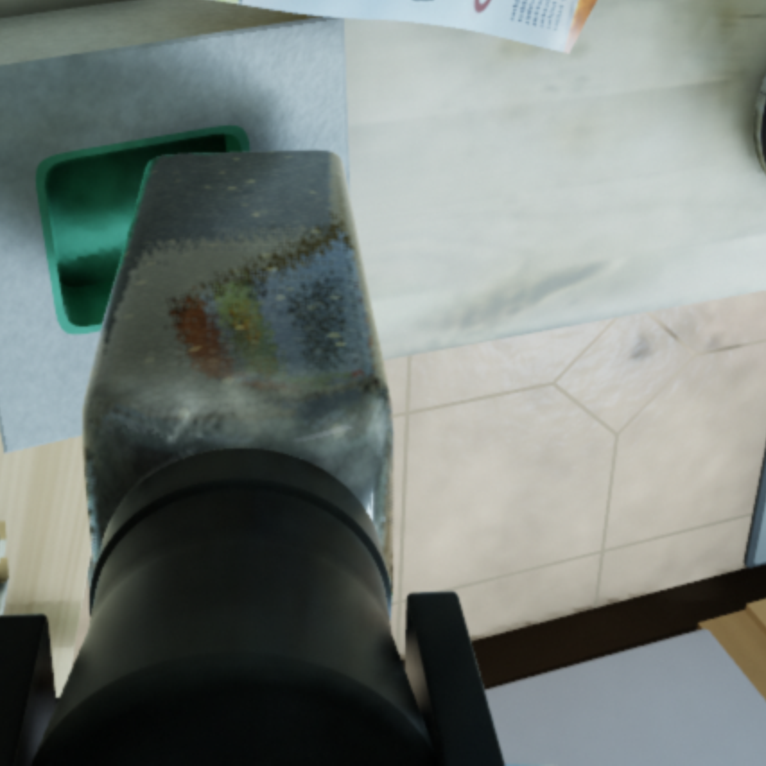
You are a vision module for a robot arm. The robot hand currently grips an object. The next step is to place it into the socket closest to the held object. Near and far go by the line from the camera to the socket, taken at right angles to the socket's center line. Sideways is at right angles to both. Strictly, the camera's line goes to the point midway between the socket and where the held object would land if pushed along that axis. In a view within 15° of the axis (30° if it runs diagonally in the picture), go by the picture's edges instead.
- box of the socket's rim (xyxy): [41, 129, 252, 331]
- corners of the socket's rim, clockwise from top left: (41, 164), (240, 129), (252, 292), (66, 331)
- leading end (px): (247, 236)
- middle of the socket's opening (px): (152, 231)

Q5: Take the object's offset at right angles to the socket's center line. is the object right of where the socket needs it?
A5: yes
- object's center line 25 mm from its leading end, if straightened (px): (272, 283)
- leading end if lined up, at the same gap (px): (161, 254)
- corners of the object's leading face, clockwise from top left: (145, 153), (341, 146), (344, 316), (157, 322)
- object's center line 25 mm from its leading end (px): (246, 279)

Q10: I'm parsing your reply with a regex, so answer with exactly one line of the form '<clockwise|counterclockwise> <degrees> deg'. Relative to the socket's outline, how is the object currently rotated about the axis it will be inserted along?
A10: clockwise 2 deg

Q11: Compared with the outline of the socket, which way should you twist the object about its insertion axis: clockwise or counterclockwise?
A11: Twist it counterclockwise.

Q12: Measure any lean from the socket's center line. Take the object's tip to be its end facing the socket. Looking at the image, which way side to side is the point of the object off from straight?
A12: Right

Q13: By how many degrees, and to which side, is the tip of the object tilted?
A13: 13° to the right

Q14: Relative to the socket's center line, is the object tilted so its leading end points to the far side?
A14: yes
